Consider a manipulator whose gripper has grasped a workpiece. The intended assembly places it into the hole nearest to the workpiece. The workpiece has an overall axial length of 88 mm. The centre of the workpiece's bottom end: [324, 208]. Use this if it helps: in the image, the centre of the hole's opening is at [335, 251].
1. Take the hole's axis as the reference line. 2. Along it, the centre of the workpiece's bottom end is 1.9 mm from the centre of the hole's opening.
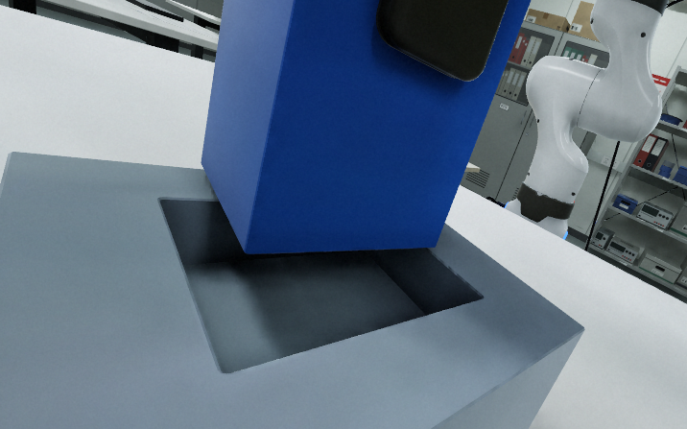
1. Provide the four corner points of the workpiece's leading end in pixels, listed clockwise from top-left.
[199, 163], [363, 184], [436, 248], [244, 256]
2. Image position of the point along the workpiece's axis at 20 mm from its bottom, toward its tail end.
[343, 136]
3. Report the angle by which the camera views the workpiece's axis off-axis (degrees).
68
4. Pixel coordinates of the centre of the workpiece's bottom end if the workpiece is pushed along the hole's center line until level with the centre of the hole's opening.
[323, 214]
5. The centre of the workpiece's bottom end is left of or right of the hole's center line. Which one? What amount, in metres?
0.0047 m left
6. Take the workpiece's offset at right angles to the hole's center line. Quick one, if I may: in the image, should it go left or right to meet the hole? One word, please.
right
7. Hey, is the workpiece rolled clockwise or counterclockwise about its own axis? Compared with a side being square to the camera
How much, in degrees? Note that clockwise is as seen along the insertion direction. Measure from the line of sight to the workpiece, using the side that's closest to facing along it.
26° counterclockwise
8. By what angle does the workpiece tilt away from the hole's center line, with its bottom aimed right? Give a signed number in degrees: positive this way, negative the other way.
-1
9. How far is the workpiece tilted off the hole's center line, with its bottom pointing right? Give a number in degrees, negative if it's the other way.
-1
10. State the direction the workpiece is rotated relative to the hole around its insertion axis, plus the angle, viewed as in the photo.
clockwise, 2°
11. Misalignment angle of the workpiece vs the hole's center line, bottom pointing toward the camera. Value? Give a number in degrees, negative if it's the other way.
0
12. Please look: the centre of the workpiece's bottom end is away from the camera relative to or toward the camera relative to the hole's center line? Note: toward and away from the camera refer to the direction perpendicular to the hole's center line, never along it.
Away
